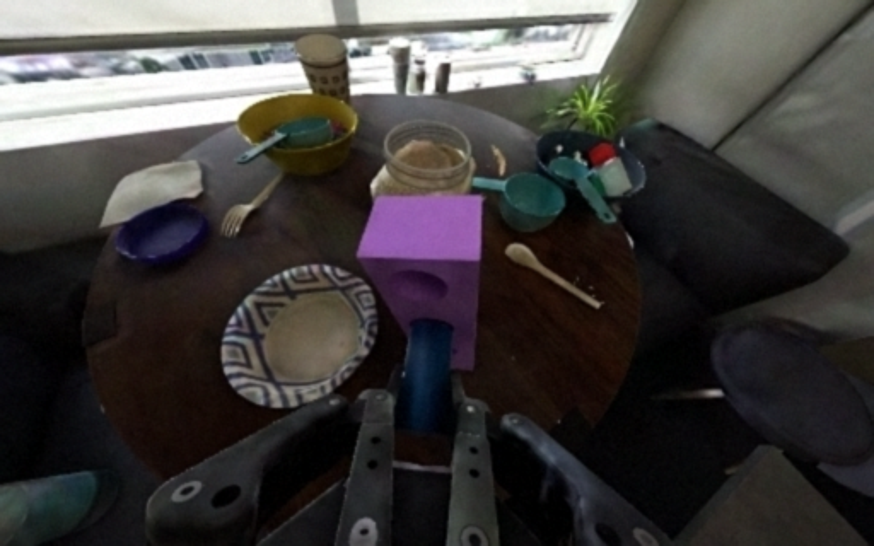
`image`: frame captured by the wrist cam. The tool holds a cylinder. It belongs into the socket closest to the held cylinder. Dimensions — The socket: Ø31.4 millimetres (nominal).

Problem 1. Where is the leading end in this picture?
[431, 331]

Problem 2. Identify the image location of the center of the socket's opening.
[431, 327]

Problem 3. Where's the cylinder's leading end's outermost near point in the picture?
[433, 321]

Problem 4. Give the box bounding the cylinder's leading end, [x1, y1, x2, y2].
[410, 320, 452, 340]

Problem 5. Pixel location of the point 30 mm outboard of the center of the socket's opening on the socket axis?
[425, 372]

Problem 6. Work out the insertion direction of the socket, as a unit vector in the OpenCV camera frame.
[0.11, -0.84, 0.53]

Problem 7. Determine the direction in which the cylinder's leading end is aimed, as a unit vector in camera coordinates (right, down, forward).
[0.10, -0.78, 0.62]

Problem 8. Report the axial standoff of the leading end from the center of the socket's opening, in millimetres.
3.0 mm

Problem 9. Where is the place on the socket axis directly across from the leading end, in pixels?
[431, 331]

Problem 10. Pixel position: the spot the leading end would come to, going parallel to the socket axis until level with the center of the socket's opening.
[432, 326]

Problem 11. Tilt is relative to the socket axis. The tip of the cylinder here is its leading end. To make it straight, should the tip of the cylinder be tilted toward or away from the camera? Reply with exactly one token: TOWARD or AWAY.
TOWARD

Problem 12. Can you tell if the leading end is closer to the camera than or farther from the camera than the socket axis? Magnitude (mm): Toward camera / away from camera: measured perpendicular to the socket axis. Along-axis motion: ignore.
Hard to tell from this view: somewhere between 7.0 mm closer and 7.0 mm farther. A closer look or another angle would help.
